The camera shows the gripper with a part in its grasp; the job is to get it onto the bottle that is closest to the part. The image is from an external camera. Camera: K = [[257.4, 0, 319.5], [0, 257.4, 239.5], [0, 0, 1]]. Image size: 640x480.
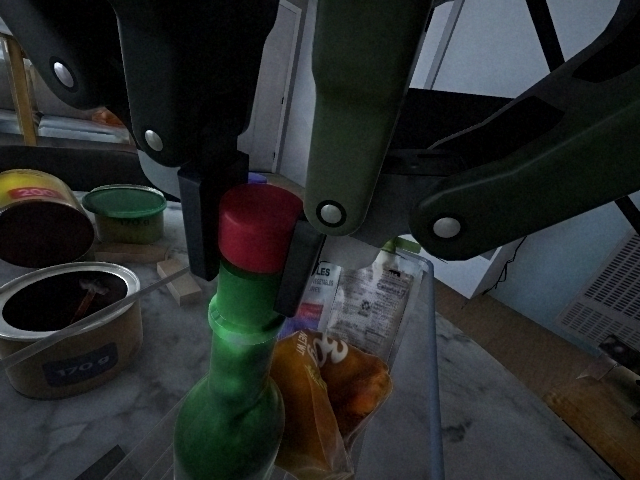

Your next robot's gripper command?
Swing the part's back end 14° away from the camera, pivoting on its bottom. Then guide it straight on.
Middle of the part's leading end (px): (261, 243)
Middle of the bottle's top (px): (256, 260)
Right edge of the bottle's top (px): (290, 264)
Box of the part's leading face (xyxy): [218, 218, 300, 273]
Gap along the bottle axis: 6 mm
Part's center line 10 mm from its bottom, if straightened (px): (265, 212)
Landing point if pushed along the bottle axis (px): (258, 260)
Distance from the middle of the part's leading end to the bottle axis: 0 mm
